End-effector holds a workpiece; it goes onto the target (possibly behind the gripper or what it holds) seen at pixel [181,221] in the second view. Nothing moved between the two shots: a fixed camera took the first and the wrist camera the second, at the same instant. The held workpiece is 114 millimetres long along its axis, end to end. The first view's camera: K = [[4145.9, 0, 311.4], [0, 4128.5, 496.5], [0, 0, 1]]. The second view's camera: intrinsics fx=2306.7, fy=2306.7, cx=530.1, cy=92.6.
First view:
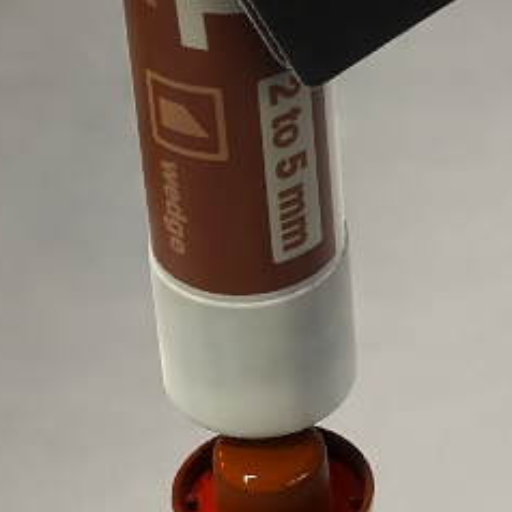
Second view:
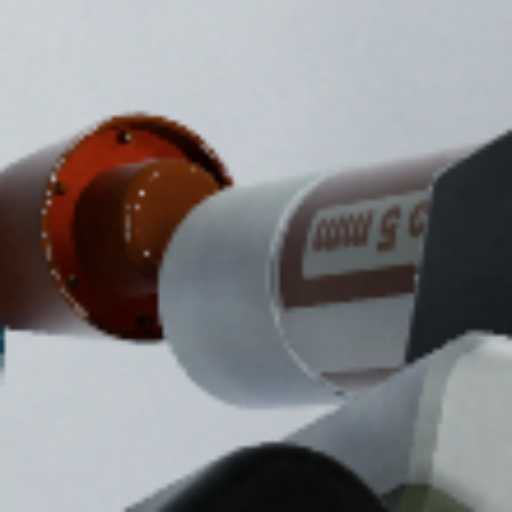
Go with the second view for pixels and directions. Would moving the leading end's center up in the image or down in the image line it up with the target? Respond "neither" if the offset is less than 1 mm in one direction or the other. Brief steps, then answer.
Leading end at (254, 297), target at (181, 221)
Gap along the axis ≈ 1.4 mm
Pushed straight on, it lands at (244, 298)
Its miss has a component of 86.0 px down in the image
Scale that way ≈ 12.41 px/mm
Offset = 86.0 / 12.41 = 6.9 mm
Answer: up
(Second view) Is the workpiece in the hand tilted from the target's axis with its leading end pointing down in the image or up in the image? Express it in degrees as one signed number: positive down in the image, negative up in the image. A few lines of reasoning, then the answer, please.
Leading end at (254, 297)
10 mm back along its center line: (323, 288)
If it were straight, that would be at (324, 288)
The difference has a component of 0.3 px up in the image
At about 12.93 px/mm, that's 0.3 / 12.93 = 0.0 mm
Its tail end leans asin(0.0 / 10) = 0° that way
Answer: 0
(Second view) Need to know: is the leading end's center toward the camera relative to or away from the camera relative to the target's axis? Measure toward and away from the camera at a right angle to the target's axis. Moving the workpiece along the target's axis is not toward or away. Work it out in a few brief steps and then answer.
The second view: leading end at (254, 297), target at (181, 221)
The first view: leading end at (260, 373), target at (268, 445)
Let g be the gap along the axis, d the offset away from the second view's camera, and s the offset downward in the second view
s ≈ 6.9 mm
In the second view it looks 4.7 mm out along the axis: 0.53 g + 0.85 d - 0.03 s = 4.7
In the first view it looks 0.1 mm across the axis (right is positive): -0.81 d + 0.58 s = 0.1
Solving: g = 1.5 mm, d = 4.8 mm
Answer: away
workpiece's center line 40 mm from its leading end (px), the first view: (228, 32)
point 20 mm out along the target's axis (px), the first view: (249, 280)
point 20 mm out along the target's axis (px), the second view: (323, 195)
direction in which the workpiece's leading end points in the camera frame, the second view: [-0.63, 0.14, 0.77]
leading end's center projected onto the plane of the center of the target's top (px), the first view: (262, 384)
